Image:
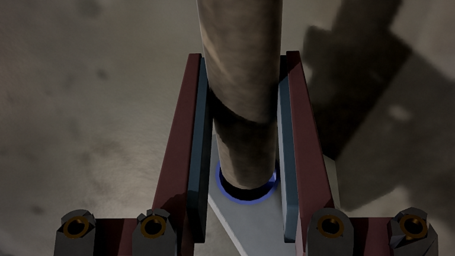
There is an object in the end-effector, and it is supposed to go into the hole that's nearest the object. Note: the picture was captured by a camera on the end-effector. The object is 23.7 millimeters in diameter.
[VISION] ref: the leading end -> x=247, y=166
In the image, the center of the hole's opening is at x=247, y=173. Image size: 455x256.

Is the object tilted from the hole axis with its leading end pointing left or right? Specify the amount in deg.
left, 1°
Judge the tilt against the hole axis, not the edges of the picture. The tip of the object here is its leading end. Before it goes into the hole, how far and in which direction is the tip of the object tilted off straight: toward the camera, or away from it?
6° toward the camera
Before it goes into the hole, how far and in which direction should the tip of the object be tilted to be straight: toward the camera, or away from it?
6° away from the camera
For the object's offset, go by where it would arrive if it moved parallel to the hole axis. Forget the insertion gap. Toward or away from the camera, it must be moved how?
Toward the camera
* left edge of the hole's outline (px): x=219, y=176
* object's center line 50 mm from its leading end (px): x=244, y=102
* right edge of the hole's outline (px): x=276, y=170
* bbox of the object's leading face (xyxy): [221, 143, 274, 190]
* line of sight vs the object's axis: 27°
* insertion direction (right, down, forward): [0.08, 0.43, 0.90]
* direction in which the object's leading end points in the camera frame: [0.06, 0.52, 0.85]
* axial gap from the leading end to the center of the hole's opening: 3.8 mm
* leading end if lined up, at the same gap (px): x=247, y=170
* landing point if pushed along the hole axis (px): x=248, y=169
